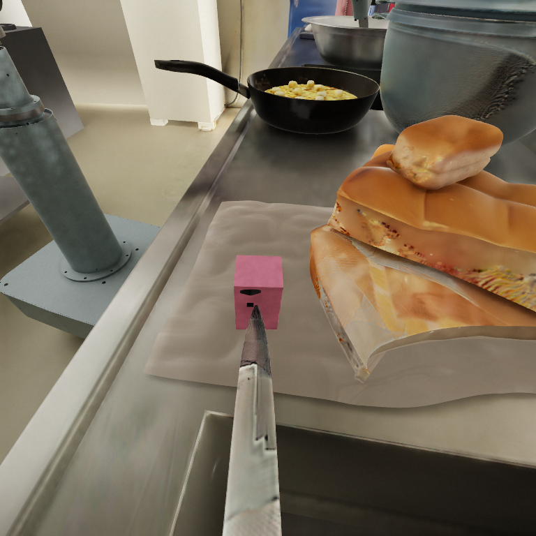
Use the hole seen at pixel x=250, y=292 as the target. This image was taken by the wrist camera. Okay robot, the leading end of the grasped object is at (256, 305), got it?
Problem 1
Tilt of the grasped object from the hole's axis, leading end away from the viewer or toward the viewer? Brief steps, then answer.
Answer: If it were straight, the grasped object would be seen about 54° from end-on
It's seen about 33° from end-on
Its tail end leans 54 - 33 = 21° toward the viewer, so its leading end points away from the viewer
Final answer: Away

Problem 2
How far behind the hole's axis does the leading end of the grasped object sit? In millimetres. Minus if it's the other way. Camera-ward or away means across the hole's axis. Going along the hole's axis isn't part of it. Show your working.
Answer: Leading end at (256, 305), hole at (250, 292)
Gap along the axis ≈ 7.3 mm
Pushed straight in, it lands at (256, 298)
Its miss has a component of 5.4 px away from the viewer
Scale that way ≈ 0.83 px/mm
Offset = 5.4 / 0.83 = 6.5 mm
Final answer: 6.5

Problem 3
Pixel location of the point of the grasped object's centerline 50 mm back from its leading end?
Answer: (255, 353)

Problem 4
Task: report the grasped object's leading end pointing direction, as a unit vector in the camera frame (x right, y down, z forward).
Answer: [-0.03, -0.43, 0.90]

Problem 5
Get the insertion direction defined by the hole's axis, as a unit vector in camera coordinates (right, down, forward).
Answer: [-0.01, -0.72, 0.70]

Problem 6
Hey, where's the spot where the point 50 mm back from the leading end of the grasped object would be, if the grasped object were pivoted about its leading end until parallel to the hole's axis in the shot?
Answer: (255, 371)

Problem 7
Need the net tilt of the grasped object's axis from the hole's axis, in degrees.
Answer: 21°
